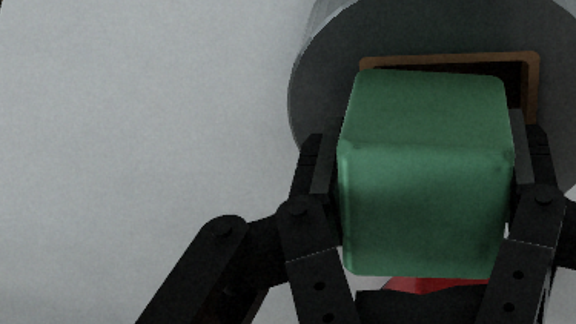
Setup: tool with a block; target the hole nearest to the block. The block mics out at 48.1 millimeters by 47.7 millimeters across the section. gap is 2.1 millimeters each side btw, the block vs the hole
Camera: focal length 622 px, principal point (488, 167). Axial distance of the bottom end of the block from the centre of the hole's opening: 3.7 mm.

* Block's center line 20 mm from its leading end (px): (426, 164)
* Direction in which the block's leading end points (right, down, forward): [-0.05, -0.57, 0.82]
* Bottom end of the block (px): (428, 132)
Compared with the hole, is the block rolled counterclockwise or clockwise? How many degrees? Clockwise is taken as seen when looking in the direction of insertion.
6° clockwise
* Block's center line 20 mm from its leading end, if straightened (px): (427, 171)
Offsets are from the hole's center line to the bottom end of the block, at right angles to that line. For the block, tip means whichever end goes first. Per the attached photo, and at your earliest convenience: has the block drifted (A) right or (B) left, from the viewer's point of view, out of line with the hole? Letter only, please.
B
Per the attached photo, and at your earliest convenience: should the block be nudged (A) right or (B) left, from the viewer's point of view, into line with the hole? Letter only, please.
A
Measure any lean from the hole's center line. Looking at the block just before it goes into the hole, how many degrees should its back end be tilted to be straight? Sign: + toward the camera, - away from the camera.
-8°
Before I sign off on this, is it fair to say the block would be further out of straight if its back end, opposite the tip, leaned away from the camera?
No
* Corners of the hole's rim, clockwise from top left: (369, 65), (529, 60), (524, 175), (388, 181)
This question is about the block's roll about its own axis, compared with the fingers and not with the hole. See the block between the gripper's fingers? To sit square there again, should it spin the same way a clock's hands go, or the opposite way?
It should spin the opposite way to a clock's hands, by 6°.
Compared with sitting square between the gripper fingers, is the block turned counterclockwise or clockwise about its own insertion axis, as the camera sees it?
Clockwise
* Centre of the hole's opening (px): (453, 125)
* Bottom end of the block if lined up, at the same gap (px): (453, 132)
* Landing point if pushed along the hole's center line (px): (428, 125)
